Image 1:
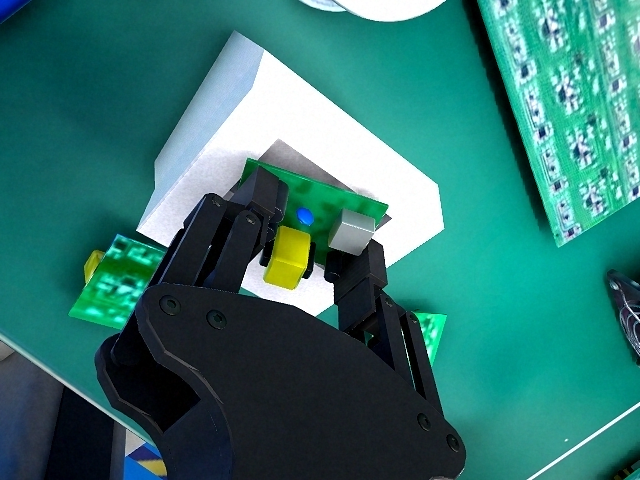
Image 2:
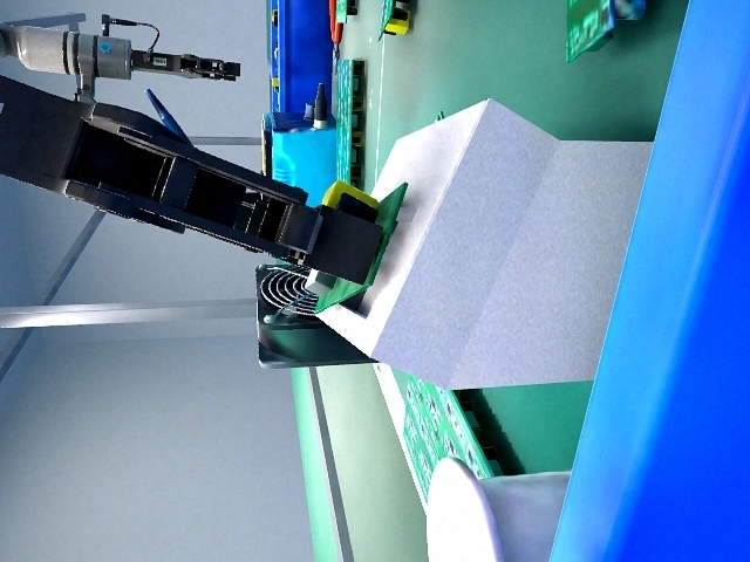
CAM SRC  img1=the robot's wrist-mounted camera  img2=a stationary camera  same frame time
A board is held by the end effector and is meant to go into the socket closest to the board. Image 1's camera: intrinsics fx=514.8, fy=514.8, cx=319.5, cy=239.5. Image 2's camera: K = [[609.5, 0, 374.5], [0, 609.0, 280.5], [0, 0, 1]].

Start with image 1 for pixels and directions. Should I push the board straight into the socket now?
No. Roll the board 20° clockwise, as seen from its tail end. Then guide it straight in.

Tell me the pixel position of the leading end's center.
(302, 218)

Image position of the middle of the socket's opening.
(303, 211)

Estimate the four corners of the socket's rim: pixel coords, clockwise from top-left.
(278, 137), (392, 218), (323, 269), (215, 204)

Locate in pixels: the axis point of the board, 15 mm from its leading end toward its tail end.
(297, 250)

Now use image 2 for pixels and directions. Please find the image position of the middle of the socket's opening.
(370, 258)

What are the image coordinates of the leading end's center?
(359, 253)

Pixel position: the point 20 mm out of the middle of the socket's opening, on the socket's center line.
(317, 232)

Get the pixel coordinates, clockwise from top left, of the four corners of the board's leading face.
(349, 229), (409, 183), (372, 286), (316, 314)

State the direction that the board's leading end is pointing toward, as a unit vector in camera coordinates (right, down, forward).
[0.85, 0.43, 0.30]

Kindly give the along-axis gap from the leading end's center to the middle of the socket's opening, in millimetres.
4 mm

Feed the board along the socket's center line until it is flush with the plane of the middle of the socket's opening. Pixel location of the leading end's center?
(370, 259)

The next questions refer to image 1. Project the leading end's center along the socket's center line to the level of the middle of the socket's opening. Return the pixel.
(303, 210)
